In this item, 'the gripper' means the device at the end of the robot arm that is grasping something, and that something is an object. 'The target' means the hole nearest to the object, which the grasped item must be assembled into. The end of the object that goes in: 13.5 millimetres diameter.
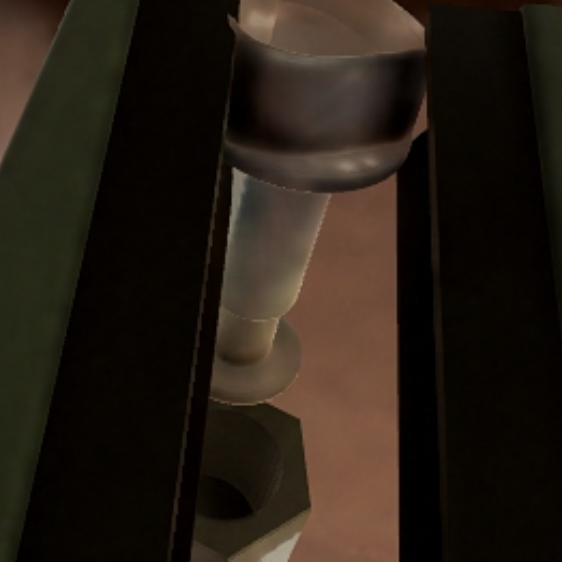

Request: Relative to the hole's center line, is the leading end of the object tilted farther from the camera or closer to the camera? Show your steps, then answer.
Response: Leading end at [234, 357]
30 mm back along its center line: [296, 128]
If it were straight, that would be at [300, 153]
The difference has a component of 24.0 px farther from the camera
At about 7.81 px/mm, that's 24.0 / 7.81 = 3.1 mm
Its tail end leans asin(3.1 / 30) = 6° that way, so its leading end points closer to the camera
So: Closer
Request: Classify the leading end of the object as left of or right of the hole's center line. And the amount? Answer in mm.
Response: Left, 2.4 mm
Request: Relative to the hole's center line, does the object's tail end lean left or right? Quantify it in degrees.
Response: Left, 2°
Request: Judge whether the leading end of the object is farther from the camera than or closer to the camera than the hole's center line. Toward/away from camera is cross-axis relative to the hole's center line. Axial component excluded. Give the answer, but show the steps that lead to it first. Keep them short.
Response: Leading end at [234, 357], hole at [222, 462]
Gap along the axis ≈ 28.0 mm
Pushed straight in, it lands at [191, 491]
Its miss has a component of 37.1 px closer to the camera
Scale that way ≈ 7.5 px/mm
Offset = 37.1 / 7.5 = 4.9 mm
So: Closer
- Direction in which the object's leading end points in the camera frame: [-0.26, 0.77, 0.58]
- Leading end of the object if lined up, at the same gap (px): [269, 327]
